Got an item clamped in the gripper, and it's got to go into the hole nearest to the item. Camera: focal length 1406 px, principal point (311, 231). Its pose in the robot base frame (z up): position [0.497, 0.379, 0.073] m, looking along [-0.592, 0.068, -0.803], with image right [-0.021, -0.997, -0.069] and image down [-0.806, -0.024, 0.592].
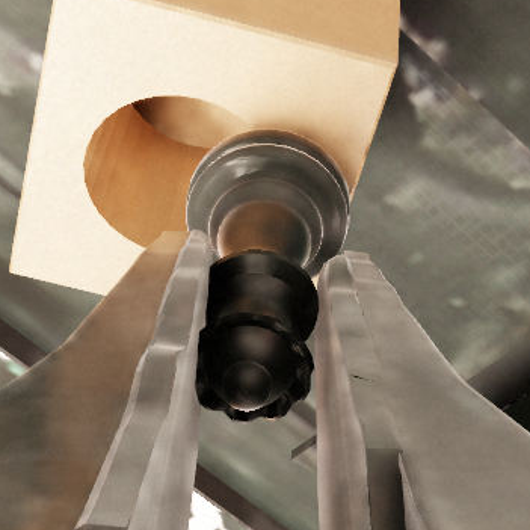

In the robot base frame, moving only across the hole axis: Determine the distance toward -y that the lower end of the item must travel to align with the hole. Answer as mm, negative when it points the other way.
-11.0
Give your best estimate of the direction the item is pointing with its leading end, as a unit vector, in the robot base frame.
[-0.16, 0.04, -0.99]
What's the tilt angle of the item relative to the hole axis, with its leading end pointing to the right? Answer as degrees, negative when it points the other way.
0
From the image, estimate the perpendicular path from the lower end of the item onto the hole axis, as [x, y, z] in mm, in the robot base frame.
[1.1, 11.0, 0.0]
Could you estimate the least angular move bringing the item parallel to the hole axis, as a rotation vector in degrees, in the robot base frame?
[-3, -9, 0]
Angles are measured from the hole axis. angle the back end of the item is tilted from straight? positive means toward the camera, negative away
+10°
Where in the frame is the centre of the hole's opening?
(180, 179)
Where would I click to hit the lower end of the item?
(269, 201)
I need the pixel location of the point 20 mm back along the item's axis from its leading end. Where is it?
(259, 284)
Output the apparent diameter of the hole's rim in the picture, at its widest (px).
196
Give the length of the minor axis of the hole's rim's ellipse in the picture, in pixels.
159
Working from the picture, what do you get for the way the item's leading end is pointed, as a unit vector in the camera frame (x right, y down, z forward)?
[0.03, -0.46, 0.89]
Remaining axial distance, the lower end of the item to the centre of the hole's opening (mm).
2.7 mm
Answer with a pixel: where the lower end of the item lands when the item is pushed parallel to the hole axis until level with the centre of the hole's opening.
(271, 188)
